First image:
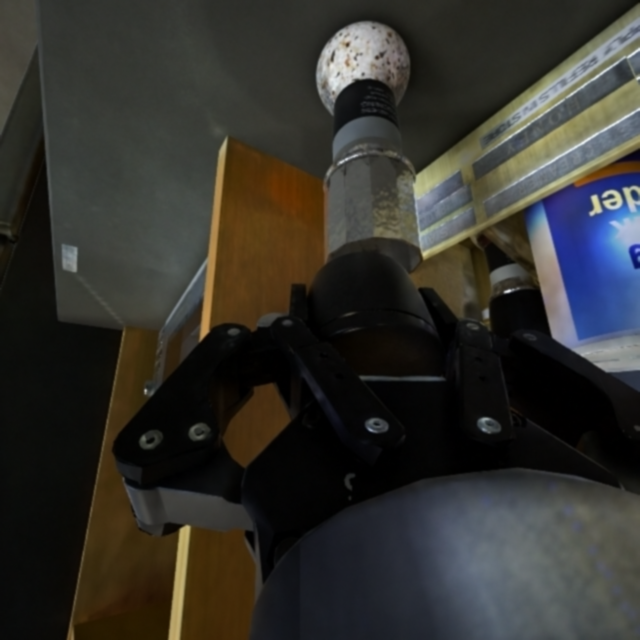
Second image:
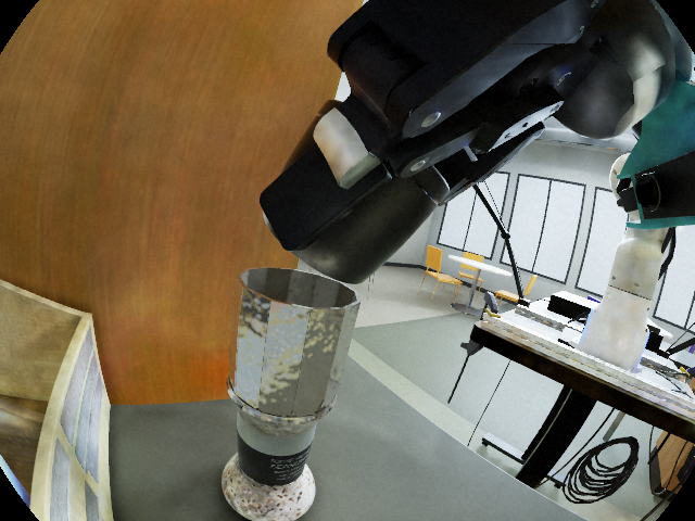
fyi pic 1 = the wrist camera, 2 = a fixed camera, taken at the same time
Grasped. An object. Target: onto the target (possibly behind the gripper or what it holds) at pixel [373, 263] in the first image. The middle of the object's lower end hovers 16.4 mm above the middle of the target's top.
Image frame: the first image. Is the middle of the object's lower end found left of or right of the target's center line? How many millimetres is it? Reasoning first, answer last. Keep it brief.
Leading end at (359, 293), target at (373, 263)
Gap along the axis ≈ 16.4 mm
Pushed straight on, it lands at (357, 264)
Its miss has a component of 15.9 px left
Scale that way ≈ 1.95 px/mm
Offset = 15.9 / 1.95 = 8.2 mm
Final answer: left, 8.2 mm

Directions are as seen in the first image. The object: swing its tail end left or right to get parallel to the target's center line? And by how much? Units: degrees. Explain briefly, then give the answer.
Leading end at (359, 293)
30 mm back along its center line: (366, 338)
If it were straight, that would be at (362, 351)
The difference has a component of 5.6 px right
At about 2.2 px/mm, that's 5.6 / 2.2 = 2.5 mm
Its tail end leans asin(2.5 / 30) = 5° that way, so its leading end points left
Final answer: left, 5°

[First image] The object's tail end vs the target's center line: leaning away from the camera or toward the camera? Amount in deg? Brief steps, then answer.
If it were straight, the object would be seen about 67° from end-on
It's seen about 42° from end-on
Its tail end leans 67 - 42 = 25° toward the camera, so its leading end points away from the camera
Final answer: toward, 25°
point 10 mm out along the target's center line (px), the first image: (374, 281)
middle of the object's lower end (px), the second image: (315, 243)
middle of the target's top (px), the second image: (299, 284)
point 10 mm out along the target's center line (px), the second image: (304, 260)
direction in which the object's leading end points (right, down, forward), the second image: [-0.58, 0.76, 0.29]
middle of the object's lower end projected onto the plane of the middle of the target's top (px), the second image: (308, 280)

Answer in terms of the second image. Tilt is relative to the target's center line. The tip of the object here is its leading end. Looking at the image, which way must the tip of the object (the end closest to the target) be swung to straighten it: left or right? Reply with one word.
right

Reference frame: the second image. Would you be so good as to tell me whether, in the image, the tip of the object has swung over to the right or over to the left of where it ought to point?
It has swung 22° over to the left.
